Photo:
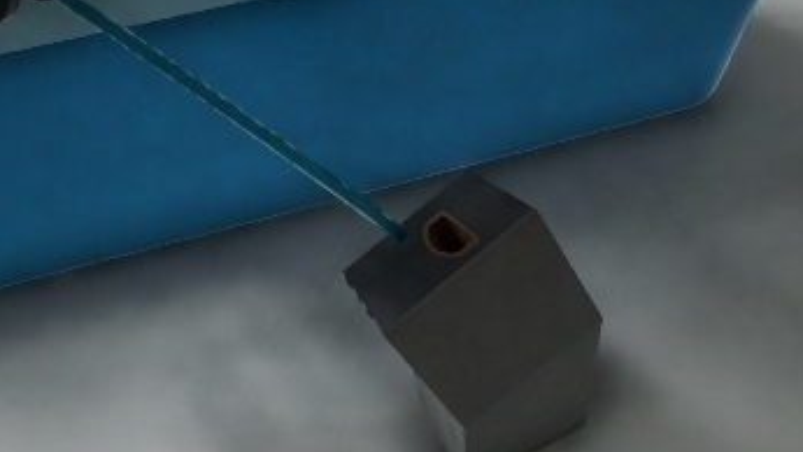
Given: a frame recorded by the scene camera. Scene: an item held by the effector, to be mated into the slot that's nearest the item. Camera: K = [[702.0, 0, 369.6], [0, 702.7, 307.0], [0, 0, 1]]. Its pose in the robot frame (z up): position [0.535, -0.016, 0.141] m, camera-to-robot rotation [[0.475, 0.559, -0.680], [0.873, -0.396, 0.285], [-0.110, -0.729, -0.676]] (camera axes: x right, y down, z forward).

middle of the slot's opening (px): (445, 236)
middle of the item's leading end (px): (404, 236)
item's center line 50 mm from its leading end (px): (187, 94)
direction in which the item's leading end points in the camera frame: [0.81, 0.49, 0.33]
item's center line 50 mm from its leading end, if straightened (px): (246, 29)
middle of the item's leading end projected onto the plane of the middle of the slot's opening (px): (411, 245)
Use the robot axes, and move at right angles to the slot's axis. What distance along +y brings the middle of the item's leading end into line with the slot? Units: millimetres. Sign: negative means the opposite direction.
4.7
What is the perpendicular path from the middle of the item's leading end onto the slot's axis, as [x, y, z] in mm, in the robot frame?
[6.1, 4.7, 4.0]
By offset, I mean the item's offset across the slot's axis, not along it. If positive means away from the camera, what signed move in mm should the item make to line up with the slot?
-5.5 mm
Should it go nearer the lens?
Yes
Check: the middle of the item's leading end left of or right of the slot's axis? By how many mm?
left, 6.7 mm
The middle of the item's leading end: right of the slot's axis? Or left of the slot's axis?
left
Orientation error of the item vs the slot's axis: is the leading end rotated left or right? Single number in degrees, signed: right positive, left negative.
19
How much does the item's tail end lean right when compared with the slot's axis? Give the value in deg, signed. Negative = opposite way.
-19
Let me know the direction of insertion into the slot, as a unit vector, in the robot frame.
[0.29, 0.37, -0.88]
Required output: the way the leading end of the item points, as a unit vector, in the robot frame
[0.43, 0.61, -0.67]
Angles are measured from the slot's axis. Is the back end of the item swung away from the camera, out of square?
Yes
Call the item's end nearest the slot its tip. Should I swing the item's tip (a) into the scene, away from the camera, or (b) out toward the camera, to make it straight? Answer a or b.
a
